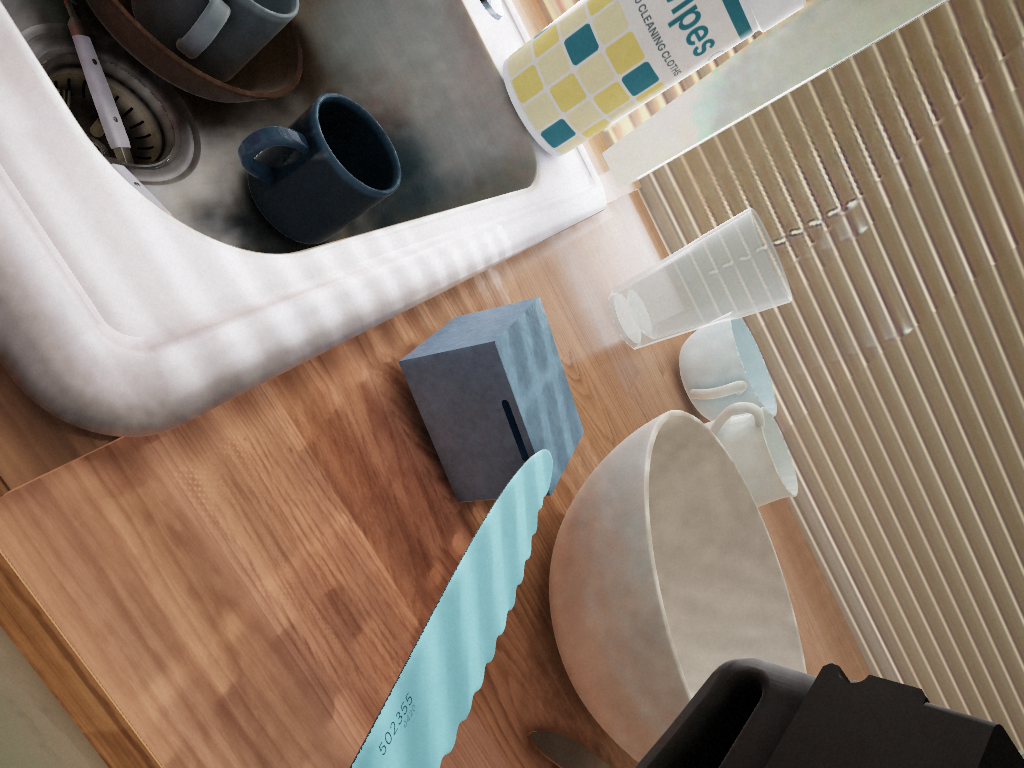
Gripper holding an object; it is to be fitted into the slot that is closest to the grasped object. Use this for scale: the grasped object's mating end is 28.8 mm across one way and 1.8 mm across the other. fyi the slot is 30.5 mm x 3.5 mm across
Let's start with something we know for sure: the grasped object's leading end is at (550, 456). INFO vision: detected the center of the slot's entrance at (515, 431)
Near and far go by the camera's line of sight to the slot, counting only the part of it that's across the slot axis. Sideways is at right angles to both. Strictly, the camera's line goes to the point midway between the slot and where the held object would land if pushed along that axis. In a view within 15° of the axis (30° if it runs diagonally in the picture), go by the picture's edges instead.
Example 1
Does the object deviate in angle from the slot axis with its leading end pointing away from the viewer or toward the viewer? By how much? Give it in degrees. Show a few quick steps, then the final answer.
Leading end at (550, 456)
50 mm back along its center line: (509, 534)
If it were straight, that would be at (507, 531)
The difference has a component of 1.5 px away from the viewer
At about 2.04 px/mm, that's 1.5 / 2.04 = 0.7 mm
Its back end leans asin(0.7 / 50) = 1° that way, so its leading end points toward the viewer
Answer: 1 deg toward

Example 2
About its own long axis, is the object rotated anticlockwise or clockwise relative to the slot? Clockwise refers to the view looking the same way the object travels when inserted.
Clockwise

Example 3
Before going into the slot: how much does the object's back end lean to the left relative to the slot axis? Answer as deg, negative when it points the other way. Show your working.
Leading end at (550, 456)
50 mm back along its center line: (509, 534)
If it were straight, that would be at (507, 531)
The difference has a component of 2.5 px to the right
At about 2.86 px/mm, that's 2.5 / 2.86 = 0.9 mm
Its back end leans asin(0.9 / 50) = 1° that way, so its leading end points to the left
Answer: -1

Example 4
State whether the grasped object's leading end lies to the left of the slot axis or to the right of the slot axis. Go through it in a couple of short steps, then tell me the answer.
Leading end at (550, 456), slot at (515, 431)
Gap along the axis ≈ 3.3 mm
Pushed straight in, it lands at (553, 452)
Its miss has a component of 43.0 px to the right
Scale that way ≈ 2.36 px/mm
Offset = 43.0 / 2.36 = 18.2 mm
Answer: Right

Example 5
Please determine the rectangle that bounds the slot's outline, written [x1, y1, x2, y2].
[501, 399, 528, 461]

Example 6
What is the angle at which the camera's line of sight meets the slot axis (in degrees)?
37

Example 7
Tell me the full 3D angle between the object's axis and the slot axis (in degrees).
1
